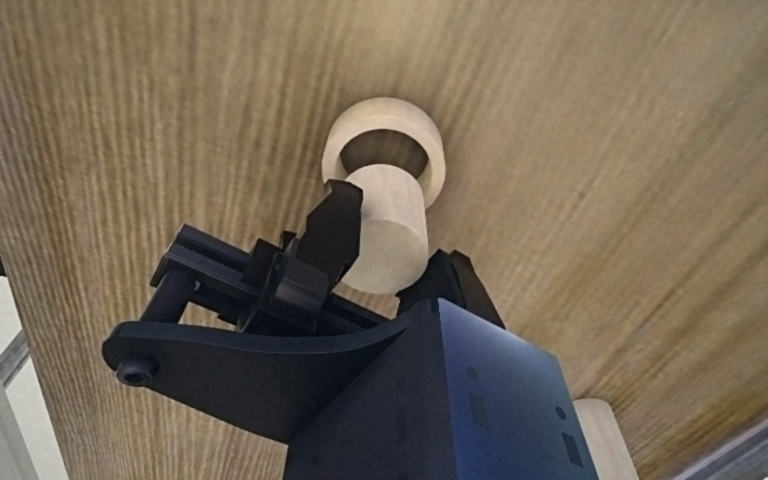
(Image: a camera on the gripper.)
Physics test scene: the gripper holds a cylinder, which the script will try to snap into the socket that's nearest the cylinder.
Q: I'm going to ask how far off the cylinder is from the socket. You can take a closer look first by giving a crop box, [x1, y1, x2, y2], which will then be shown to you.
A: [290, 80, 500, 290]
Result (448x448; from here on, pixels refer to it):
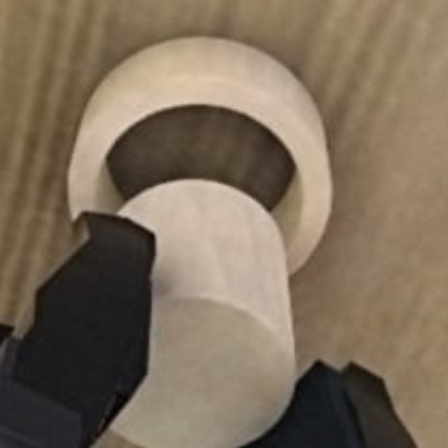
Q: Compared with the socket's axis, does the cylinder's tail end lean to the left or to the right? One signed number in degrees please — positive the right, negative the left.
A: +1
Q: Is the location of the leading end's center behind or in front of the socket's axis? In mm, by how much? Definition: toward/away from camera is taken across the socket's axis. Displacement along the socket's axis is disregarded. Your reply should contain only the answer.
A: behind, 9.2 mm
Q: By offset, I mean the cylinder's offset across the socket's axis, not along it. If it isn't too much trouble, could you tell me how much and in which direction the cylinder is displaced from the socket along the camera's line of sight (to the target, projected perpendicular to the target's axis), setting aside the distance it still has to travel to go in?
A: 9.2 mm away from the camera
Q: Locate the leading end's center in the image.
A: (193, 259)
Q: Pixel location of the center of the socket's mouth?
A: (199, 201)
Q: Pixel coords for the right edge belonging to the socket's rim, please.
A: (302, 207)
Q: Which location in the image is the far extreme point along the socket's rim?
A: (194, 286)
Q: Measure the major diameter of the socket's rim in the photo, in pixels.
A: 207 px
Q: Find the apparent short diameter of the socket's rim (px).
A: 179 px
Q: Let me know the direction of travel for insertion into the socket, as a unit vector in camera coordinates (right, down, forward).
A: [0.03, -0.62, 0.78]
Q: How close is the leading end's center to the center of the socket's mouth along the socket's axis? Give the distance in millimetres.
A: 2.5 mm
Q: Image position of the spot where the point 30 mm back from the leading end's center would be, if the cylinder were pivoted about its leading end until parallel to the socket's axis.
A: (186, 383)
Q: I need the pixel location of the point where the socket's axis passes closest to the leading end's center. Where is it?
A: (198, 210)
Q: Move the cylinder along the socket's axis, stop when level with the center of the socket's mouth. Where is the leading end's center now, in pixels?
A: (194, 251)
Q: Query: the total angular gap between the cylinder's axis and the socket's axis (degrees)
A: 1°
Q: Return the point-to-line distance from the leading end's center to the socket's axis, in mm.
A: 9.2 mm
